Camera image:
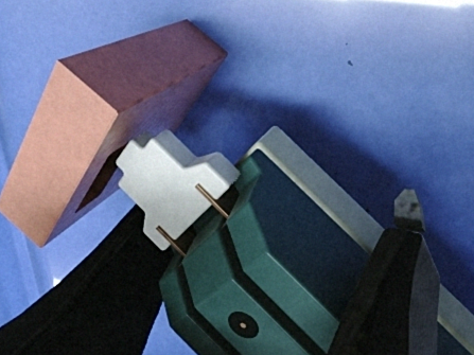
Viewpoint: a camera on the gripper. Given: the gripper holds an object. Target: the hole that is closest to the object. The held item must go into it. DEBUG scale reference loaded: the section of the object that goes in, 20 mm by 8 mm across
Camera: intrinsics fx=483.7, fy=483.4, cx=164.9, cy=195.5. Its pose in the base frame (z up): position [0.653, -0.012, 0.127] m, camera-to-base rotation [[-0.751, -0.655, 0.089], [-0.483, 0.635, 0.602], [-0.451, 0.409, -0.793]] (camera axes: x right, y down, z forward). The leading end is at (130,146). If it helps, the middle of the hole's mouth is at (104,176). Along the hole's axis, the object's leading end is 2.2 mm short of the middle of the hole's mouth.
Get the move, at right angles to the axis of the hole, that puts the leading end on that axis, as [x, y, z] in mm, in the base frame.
[0.0, 15.5, -1.9]
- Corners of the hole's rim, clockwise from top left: (109,154), (136,137), (100,194), (73,214)

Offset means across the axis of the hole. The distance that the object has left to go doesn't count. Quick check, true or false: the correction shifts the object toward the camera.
False

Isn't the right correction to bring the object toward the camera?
No
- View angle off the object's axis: 79°

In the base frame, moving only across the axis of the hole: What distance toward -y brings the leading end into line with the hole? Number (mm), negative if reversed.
-15.5

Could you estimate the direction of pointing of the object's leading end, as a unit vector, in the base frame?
[1.00, -0.07, -0.02]

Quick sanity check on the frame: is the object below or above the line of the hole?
Above

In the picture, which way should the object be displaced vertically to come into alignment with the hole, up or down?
Down
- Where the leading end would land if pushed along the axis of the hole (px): (124,140)
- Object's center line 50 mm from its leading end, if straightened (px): (275,272)

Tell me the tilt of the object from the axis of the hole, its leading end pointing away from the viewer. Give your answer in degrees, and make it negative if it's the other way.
-2

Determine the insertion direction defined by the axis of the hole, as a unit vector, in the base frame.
[1.00, 0.00, 0.00]

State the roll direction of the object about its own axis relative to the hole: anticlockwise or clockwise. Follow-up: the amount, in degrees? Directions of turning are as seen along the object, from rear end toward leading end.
Anticlockwise, 3°
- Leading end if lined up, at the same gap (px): (110,181)
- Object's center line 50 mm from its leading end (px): (266,280)
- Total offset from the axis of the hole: 15.6 mm
